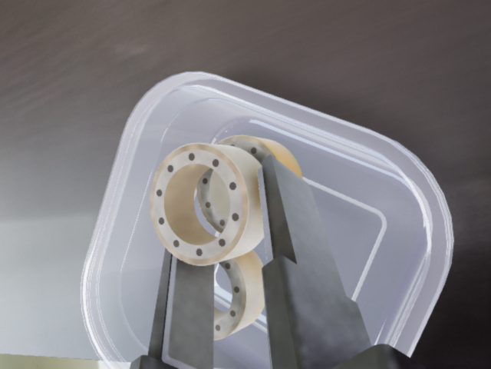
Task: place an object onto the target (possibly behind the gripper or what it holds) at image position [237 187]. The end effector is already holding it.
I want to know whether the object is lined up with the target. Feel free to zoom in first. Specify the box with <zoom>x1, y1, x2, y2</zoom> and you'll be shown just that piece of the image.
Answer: <zoom>160, 100, 380, 320</zoom>
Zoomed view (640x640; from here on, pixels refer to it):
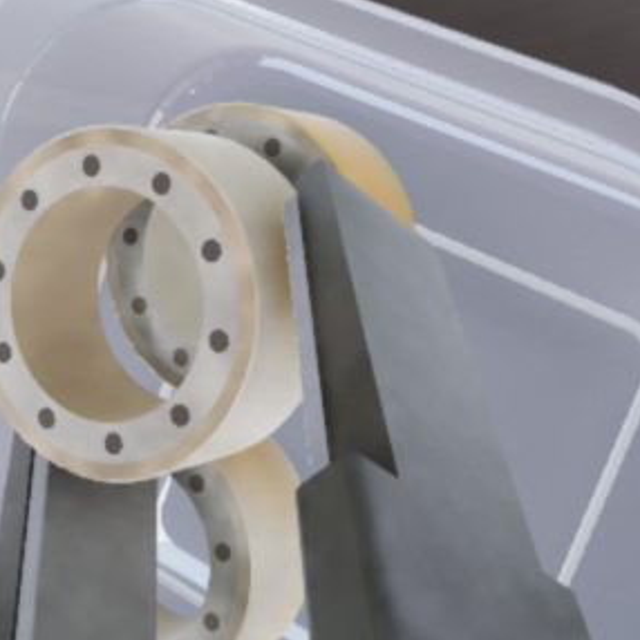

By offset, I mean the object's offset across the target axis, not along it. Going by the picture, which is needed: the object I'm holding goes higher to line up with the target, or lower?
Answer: higher

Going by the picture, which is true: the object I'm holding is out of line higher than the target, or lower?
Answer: lower

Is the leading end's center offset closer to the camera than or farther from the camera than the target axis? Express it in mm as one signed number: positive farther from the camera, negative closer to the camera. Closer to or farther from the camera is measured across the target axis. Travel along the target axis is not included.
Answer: -1.8
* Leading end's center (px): (186, 295)
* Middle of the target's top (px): (225, 254)
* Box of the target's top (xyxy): [104, 102, 361, 407]
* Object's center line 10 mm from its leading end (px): (141, 300)
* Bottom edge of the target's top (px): (231, 407)
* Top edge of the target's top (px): (220, 101)
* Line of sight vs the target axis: 31 degrees
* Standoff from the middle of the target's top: 12.8 mm
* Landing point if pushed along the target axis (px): (238, 292)
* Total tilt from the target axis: 1 degree
